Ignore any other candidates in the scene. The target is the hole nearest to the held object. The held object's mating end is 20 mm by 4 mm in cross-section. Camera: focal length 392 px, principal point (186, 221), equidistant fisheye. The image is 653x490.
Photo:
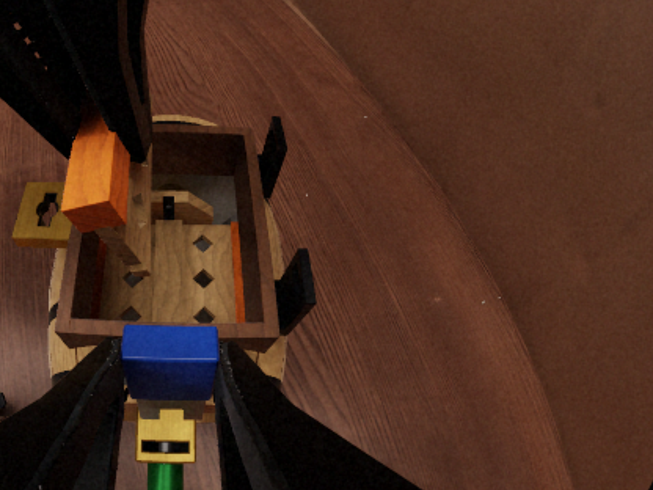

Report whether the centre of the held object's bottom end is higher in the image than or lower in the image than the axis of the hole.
Higher

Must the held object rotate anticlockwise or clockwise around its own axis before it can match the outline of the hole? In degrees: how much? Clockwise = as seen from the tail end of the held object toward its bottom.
0.4° anticlockwise

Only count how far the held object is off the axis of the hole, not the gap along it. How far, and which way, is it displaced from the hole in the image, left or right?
1.9 mm right

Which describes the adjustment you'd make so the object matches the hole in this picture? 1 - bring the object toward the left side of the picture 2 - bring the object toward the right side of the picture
1

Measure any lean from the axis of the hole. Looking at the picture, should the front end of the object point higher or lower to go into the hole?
higher

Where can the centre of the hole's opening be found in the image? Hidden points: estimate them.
(165, 446)

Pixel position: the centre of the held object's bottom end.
(171, 417)

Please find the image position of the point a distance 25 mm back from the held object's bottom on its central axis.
(170, 387)

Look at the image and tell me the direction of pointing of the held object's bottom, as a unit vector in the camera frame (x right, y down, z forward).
[-0.03, 0.74, 0.67]

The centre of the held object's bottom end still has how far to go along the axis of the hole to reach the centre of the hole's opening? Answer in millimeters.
Unclear from nearly end-on: roughly 49 to 69 mm. A side view would help.

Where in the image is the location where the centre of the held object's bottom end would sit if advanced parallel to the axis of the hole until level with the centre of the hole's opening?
(170, 426)

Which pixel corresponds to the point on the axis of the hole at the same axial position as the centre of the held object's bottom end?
(165, 445)
